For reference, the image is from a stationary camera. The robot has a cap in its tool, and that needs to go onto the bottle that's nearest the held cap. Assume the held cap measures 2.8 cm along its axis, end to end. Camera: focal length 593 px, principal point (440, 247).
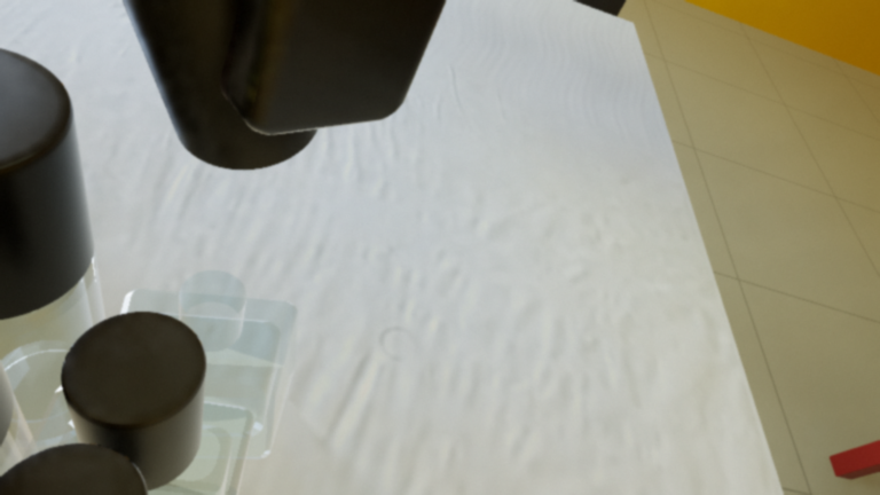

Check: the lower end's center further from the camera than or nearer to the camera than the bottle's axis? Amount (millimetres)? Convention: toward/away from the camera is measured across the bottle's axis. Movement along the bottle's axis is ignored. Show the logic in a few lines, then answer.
Lower end at (249, 114), bottle at (213, 295)
Gap along the axis ≈ 49.0 mm
Pushed straight on, it lands at (227, 312)
Its miss has a component of 16.4 px nearer to the camera
Scale that way ≈ 4.27 px/mm
Offset = 16.4 / 4.27 = 3.8 mm
Answer: Nearer, 3.8 mm

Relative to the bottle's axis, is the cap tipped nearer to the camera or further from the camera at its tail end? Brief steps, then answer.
If it were straight, the cap would be seen about 51° from end-on
It's seen about 44° from end-on
Its tail end leans 51 - 44 = 7° nearer to the camera, so its lower end points further from the camera
Answer: Nearer

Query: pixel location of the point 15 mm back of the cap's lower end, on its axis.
(226, 21)

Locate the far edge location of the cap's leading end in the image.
(250, 64)

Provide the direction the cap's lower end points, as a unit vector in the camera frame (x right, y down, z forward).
[-0.10, 0.52, 0.85]

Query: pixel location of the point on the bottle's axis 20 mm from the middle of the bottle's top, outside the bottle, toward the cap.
(218, 229)

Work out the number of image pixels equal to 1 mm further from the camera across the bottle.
4.2

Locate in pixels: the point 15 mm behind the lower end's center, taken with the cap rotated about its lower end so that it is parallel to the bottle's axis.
(259, 13)

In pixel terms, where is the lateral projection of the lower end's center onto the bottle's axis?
(228, 93)
